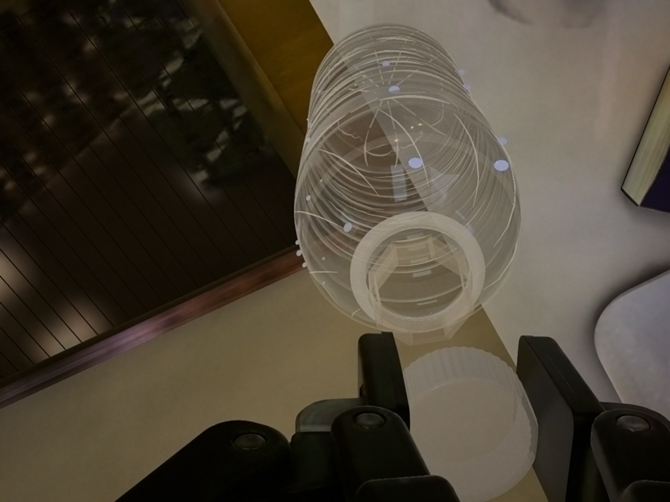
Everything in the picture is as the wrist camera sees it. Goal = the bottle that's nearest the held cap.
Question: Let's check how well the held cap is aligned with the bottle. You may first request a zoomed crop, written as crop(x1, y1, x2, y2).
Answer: crop(300, 202, 600, 502)
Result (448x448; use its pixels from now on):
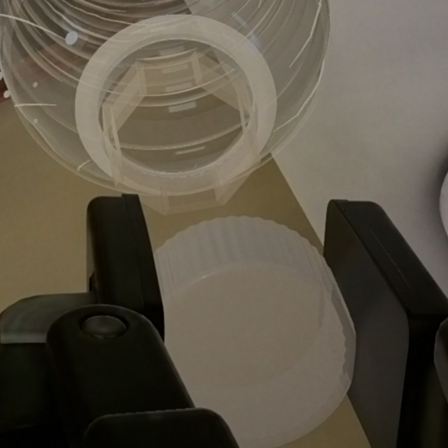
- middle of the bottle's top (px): [182, 148]
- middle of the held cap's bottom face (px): [233, 309]
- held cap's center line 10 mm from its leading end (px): [244, 347]
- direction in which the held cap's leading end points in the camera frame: [0.00, -0.31, 0.95]
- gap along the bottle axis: 18.9 mm
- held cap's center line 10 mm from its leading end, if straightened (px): [242, 355]
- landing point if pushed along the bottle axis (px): [218, 234]

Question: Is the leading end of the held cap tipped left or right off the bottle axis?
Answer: left

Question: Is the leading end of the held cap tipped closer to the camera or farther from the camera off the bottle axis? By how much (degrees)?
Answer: 7° farther

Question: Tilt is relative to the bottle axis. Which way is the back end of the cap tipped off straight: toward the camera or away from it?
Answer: The back end is tipped toward the camera.

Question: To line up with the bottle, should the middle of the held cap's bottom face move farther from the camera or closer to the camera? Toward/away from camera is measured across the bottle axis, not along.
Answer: closer

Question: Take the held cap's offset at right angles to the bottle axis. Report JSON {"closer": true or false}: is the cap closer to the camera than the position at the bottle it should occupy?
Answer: {"closer": false}
